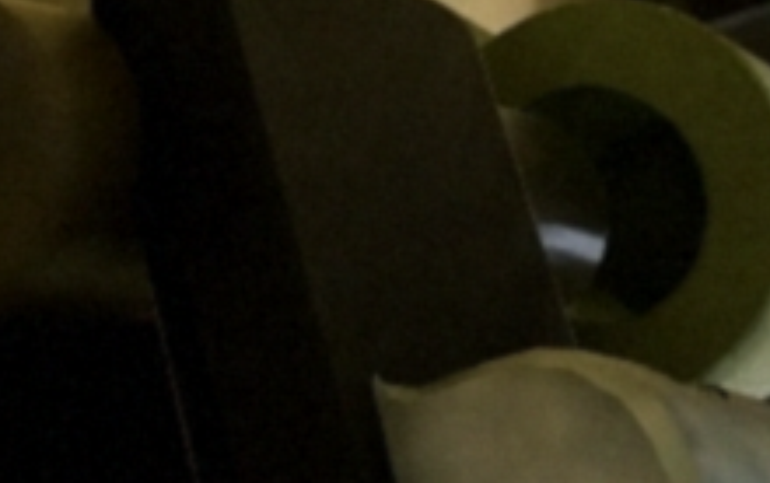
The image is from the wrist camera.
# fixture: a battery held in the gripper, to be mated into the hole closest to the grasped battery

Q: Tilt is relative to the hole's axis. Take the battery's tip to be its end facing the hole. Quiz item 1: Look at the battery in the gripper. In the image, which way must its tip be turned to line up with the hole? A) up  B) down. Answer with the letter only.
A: B
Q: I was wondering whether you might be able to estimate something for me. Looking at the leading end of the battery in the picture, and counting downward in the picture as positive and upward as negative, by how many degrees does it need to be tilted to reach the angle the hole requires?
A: +3°
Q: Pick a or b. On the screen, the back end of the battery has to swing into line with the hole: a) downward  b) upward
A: b
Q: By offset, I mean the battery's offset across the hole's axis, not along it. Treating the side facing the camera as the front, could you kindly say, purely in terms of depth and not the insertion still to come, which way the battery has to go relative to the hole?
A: Toward the front
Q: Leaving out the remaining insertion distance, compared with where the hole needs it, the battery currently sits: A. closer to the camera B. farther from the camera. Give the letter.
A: B
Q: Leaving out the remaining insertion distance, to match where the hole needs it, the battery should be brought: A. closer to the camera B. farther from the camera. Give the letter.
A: A
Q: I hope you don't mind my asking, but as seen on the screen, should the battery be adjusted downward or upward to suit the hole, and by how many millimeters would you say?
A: Upward, 2.1 mm
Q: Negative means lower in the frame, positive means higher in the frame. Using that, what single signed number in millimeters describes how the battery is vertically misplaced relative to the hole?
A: -2.1 mm
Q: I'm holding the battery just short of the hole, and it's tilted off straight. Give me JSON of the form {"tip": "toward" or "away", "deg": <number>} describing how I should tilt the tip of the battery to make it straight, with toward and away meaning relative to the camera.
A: {"tip": "away", "deg": 4}
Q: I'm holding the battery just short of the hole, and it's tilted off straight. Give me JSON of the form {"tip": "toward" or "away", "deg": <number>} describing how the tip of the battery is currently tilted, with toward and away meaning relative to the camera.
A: {"tip": "toward", "deg": 4}
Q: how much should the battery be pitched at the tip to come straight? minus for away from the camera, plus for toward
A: -4°
